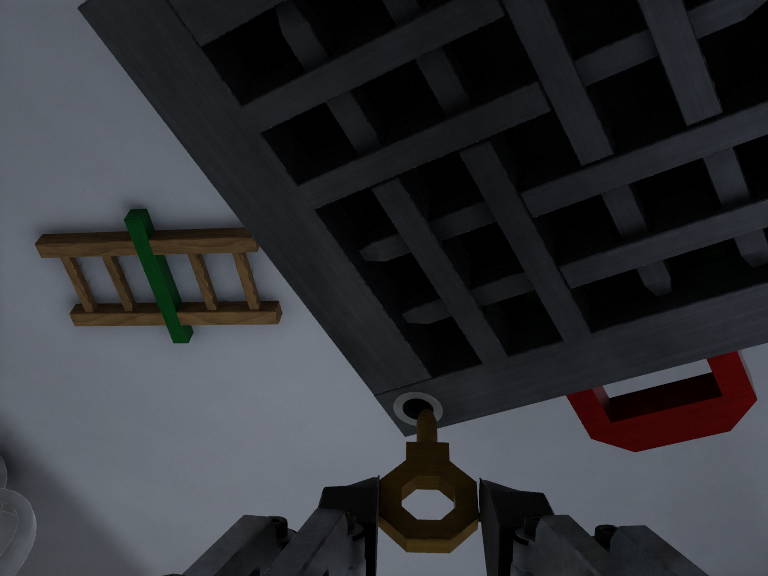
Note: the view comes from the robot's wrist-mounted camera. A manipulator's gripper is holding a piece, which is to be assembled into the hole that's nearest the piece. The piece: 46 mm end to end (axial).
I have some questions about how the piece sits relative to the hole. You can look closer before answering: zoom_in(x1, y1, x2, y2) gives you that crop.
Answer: zoom_in(340, 360, 490, 510)
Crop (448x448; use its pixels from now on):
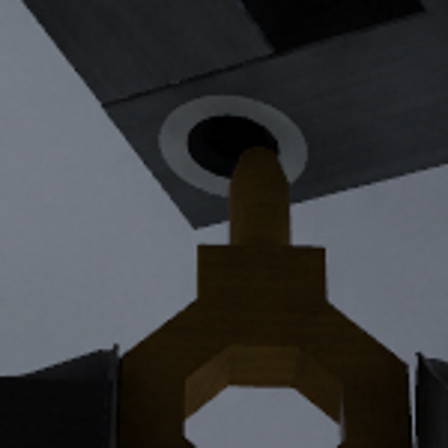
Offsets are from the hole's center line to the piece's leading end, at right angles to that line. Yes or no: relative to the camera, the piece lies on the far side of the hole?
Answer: No
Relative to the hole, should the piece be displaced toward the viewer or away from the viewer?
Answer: Away from the viewer
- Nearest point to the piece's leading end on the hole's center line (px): (229, 172)
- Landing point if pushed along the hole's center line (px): (262, 131)
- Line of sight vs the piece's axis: 48°
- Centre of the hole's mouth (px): (233, 147)
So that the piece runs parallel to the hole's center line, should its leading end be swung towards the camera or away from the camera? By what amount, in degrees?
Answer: 1° towards
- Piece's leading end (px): (258, 157)
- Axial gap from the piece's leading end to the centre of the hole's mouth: 0.34 cm
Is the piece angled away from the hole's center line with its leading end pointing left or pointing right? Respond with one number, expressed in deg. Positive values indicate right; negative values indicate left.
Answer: -7
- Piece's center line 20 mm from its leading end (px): (261, 318)
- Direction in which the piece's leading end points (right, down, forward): [0.03, -0.63, 0.77]
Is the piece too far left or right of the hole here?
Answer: right
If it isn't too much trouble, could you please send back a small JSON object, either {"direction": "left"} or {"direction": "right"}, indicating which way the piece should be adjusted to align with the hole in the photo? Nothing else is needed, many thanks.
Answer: {"direction": "left"}
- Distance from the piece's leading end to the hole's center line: 0.40 cm
